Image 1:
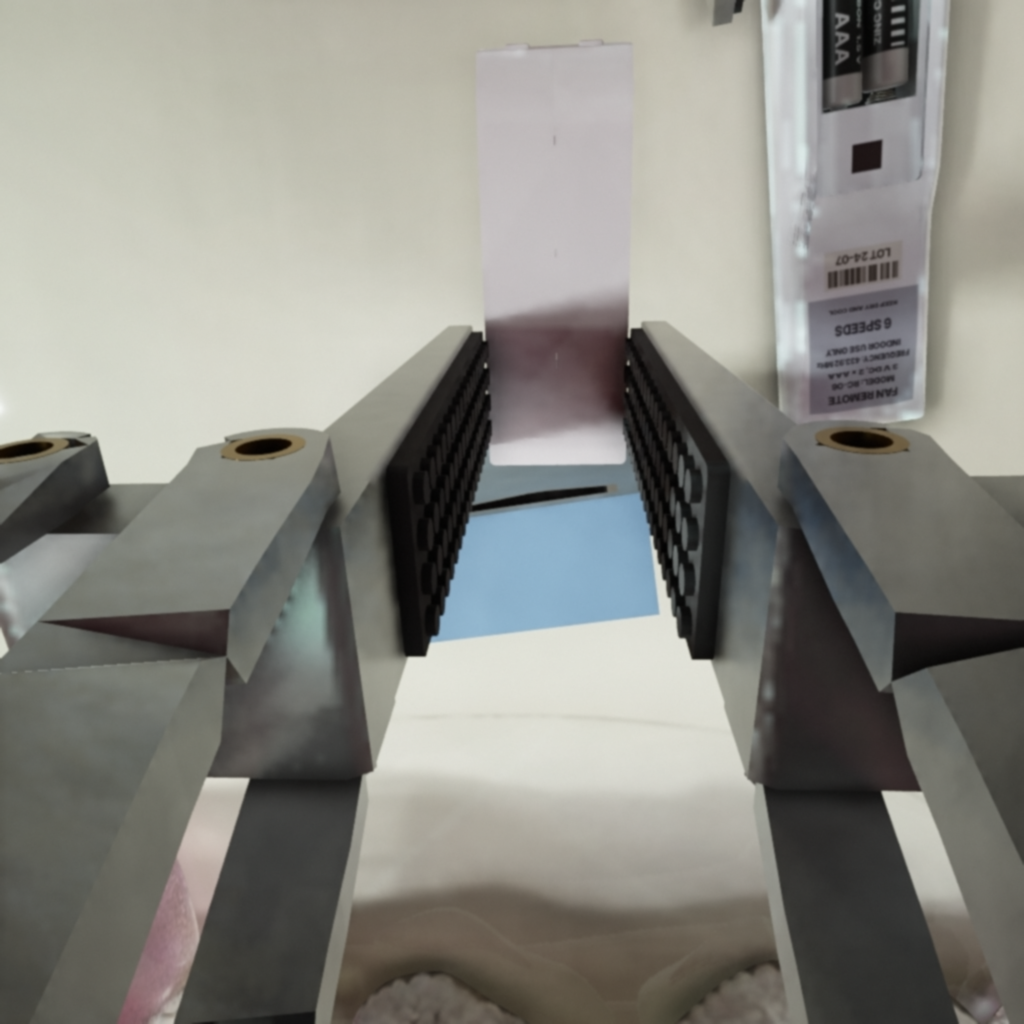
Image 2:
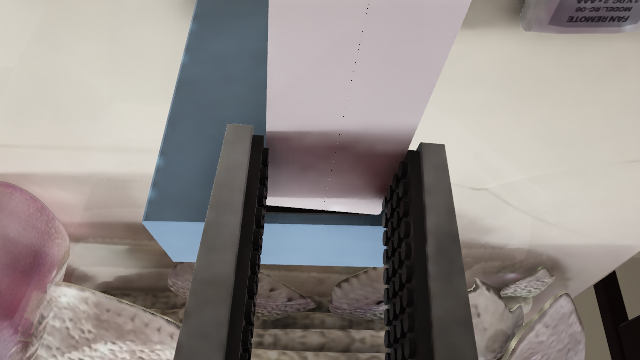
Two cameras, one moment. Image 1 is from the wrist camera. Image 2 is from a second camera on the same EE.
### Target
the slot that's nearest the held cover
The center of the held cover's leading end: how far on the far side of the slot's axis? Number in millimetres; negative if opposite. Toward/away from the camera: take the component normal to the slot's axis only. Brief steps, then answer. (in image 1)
Image 1: leading end at (557, 463), slot at (537, 497)
Image 2: leading end at (322, 206), slot at (302, 201)
Let g be the gap along the axis, d the offset away from image 1's camera, and s the offset to the right in image 1
s ≈ 5.0 mm
In image 1 it looks 5.6 mm out along the axis: 0.94 g + 0.33 d - 0.01 s = 5.6
In image 2 it looks -1.7 mm out along the axis: 0.47 g + 0.87 d - 0.12 s = -1.7
Solving: g = 8.0 mm, d = -5.6 mm
=> -5.6
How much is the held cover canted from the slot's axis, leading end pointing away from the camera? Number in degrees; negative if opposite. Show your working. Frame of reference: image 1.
If it were straight, the held cover would be seen about 73° from end-on
It's seen about 77° from end-on
Its back end leans 77 - 73 = 4° further from the camera, so its leading end points nearer to the camera
=> -4
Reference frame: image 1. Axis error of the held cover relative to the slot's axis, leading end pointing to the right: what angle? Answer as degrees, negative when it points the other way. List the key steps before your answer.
Leading end at (557, 463)
50 mm back along its center line: (555, 175)
If it were straight, that would be at (510, 177)
The difference has a component of 45.5 px to the right
At about 6.01 px/mm, that's 45.5 / 6.01 = 7.6 mm
Its back end leans asin(7.6 / 50) = 9° that way, so its leading end points to the left
=> -9
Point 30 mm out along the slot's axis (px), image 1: (510, 347)
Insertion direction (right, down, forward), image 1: [0.18, 0.92, 0.35]
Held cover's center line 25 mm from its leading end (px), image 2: (337, 134)
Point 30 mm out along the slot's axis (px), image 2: (290, 127)
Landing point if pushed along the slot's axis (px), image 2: (323, 221)
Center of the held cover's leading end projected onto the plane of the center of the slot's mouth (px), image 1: (563, 502)
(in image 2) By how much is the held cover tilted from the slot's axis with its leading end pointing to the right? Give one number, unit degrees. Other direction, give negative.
-9
